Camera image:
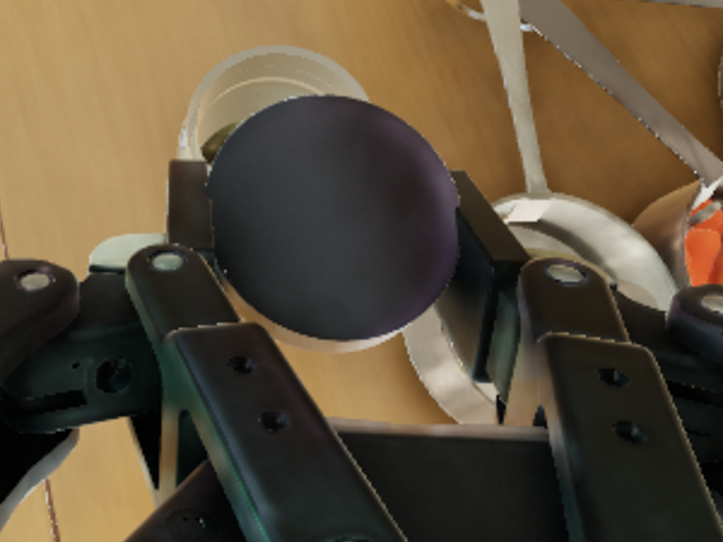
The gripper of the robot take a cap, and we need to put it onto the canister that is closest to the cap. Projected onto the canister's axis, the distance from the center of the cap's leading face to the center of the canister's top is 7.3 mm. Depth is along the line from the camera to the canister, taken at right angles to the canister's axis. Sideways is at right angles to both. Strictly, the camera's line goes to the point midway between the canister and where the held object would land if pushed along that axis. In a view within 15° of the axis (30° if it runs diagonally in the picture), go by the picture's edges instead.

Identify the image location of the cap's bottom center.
(320, 229)

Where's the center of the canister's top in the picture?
(281, 127)

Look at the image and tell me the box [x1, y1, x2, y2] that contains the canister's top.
[187, 46, 375, 215]

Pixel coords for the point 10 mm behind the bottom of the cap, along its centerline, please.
(330, 212)

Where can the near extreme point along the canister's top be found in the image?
(250, 211)

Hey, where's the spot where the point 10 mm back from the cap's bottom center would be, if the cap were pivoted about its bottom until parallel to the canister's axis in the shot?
(329, 211)

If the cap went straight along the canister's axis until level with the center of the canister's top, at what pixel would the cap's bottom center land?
(315, 241)

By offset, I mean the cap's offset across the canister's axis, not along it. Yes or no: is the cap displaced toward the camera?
Yes

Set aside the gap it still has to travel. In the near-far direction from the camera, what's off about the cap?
It's too near the camera.

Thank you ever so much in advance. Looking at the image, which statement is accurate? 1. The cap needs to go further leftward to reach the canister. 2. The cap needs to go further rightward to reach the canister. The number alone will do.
1
